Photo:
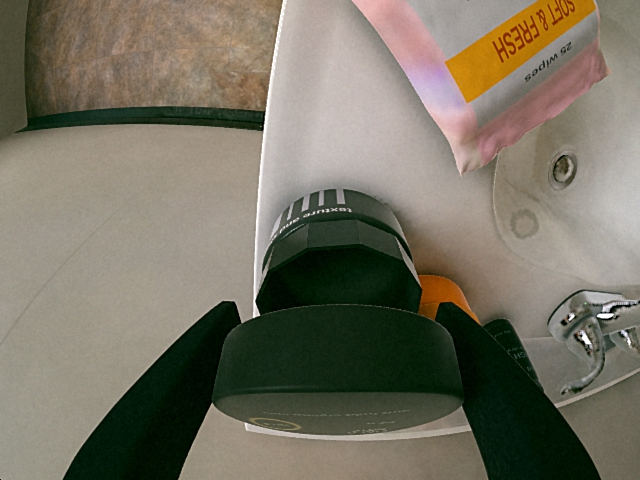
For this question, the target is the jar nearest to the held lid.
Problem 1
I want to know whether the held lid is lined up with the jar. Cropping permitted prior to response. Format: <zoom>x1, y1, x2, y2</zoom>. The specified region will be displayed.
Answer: <zoom>150, 160, 460, 470</zoom>
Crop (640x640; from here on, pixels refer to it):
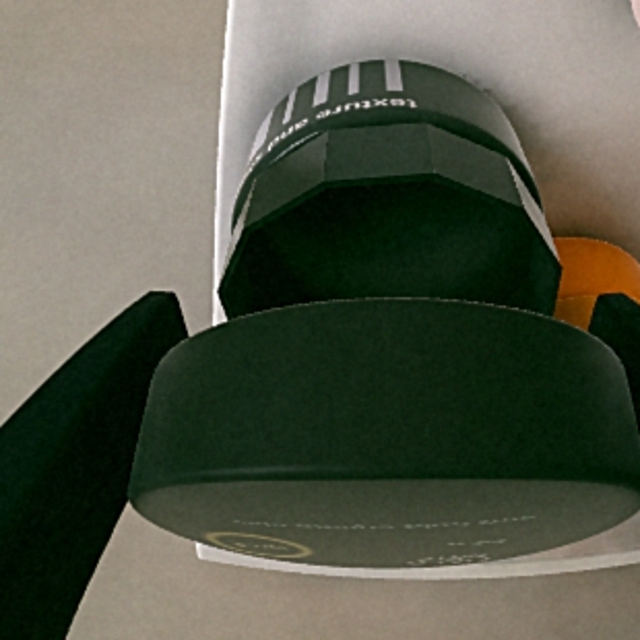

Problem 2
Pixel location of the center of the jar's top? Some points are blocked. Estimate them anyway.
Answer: (390, 315)

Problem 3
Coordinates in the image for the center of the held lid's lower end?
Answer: (388, 421)

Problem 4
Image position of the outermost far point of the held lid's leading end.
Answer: (391, 481)

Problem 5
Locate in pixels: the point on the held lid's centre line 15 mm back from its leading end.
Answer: (388, 512)

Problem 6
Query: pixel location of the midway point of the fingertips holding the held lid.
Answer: (389, 342)

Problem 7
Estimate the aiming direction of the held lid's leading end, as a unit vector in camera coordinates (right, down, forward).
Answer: [0.03, -0.68, 0.73]

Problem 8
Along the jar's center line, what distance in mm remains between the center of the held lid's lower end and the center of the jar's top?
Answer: 25.3 mm

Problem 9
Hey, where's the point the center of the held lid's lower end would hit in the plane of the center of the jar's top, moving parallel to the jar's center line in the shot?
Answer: (386, 304)

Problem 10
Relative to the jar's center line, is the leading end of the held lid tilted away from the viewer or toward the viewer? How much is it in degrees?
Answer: Toward, 9°

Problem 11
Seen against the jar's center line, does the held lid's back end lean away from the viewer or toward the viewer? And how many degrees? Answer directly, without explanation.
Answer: Away, 9°

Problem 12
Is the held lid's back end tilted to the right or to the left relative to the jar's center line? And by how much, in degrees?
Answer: Left, 1°

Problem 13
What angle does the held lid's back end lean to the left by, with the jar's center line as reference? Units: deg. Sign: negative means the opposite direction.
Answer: 1

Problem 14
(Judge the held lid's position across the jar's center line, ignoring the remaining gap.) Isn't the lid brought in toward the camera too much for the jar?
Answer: Yes

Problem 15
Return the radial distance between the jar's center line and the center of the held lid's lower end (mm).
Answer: 3.3 mm

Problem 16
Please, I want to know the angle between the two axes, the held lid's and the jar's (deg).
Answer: 9°
